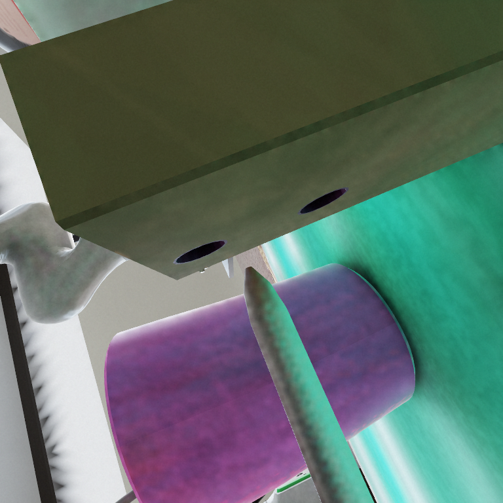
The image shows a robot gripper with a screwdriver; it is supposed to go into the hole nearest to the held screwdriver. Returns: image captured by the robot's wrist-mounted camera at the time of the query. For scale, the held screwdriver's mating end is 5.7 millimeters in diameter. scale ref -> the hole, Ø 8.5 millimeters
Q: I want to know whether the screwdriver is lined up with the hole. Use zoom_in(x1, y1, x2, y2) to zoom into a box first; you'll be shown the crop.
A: zoom_in(90, 170, 380, 460)
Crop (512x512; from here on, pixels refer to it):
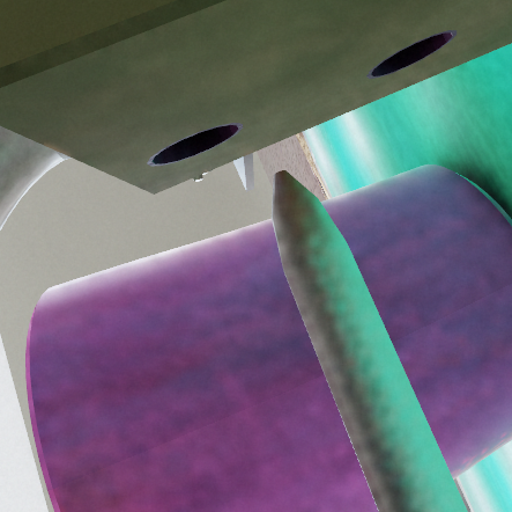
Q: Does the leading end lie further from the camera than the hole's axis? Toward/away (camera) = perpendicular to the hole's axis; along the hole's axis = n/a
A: No
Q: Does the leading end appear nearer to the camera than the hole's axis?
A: Yes
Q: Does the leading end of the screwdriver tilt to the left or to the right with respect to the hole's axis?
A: Right
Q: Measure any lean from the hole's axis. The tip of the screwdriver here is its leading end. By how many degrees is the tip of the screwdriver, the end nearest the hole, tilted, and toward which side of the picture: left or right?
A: 1.6° to the right
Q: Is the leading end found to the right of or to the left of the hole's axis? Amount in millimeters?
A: 6.0 mm right
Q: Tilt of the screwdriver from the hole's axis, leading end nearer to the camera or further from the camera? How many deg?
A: 12.9° further
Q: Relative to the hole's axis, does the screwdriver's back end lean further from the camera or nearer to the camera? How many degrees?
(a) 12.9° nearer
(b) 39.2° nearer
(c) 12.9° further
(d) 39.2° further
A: a
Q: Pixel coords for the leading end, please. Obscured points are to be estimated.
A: (279, 173)
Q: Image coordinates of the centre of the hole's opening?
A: (196, 145)
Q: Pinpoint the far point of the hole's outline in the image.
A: (201, 152)
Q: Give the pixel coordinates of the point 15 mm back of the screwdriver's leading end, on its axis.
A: (350, 341)
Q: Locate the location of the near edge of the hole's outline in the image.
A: (189, 136)
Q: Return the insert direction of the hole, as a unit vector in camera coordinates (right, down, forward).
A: [-0.40, -0.91, 0.14]
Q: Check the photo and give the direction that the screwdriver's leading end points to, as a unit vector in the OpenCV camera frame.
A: [-0.37, -0.86, 0.36]
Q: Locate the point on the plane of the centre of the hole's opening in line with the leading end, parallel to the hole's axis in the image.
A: (253, 113)
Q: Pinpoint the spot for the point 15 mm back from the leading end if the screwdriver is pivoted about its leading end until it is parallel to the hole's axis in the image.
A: (350, 336)
